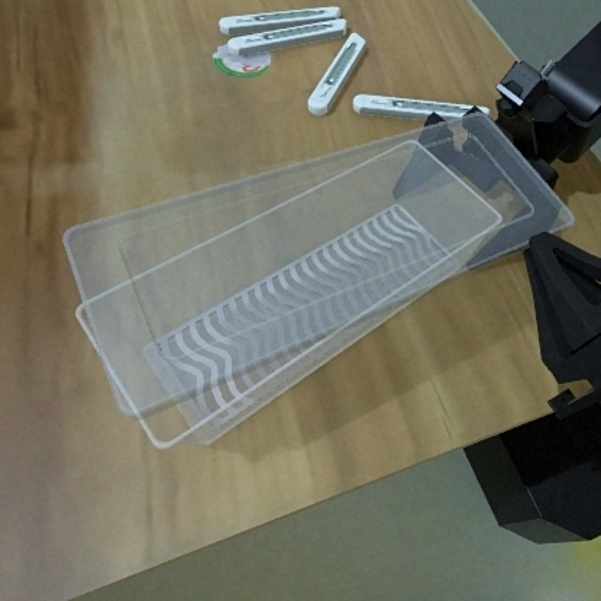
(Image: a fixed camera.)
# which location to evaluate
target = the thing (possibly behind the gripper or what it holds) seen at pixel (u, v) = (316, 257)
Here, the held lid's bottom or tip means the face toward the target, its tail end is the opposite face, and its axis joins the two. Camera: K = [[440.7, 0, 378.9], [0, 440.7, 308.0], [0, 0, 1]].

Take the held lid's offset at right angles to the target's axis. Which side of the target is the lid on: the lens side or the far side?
the lens side
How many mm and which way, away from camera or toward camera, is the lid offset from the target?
8.5 mm toward the camera.
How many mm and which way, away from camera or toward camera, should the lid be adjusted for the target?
8.5 mm away from the camera.
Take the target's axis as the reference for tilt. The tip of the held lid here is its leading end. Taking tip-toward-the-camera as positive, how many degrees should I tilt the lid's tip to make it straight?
2 degrees
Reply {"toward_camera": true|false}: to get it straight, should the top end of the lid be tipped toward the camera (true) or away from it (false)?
{"toward_camera": false}
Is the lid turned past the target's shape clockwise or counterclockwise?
clockwise
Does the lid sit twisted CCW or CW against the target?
It sits twisted 10° CW.
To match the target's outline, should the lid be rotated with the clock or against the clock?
against
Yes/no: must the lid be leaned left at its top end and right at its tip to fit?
yes
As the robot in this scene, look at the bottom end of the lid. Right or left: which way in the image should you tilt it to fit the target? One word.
right
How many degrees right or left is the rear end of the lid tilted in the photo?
2° right.
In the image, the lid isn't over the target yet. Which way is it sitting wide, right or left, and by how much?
Right, 20.1 mm
